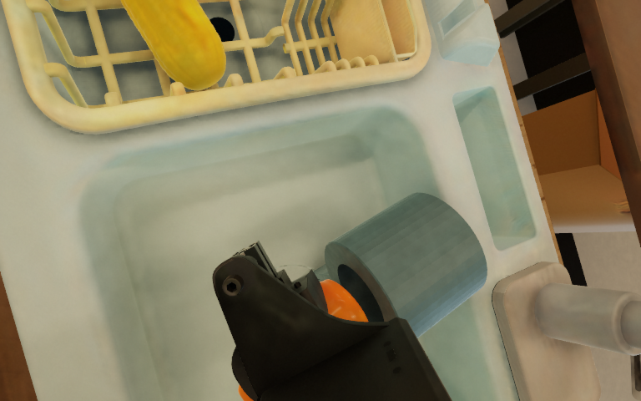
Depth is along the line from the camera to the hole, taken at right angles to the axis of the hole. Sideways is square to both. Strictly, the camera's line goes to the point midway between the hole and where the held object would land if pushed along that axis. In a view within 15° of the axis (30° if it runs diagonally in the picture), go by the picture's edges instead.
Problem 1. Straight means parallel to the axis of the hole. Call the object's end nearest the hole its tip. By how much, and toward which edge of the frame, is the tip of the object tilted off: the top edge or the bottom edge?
7° toward the top edge
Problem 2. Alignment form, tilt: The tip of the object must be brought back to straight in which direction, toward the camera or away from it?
The tip must be brought back 2° toward the camera.
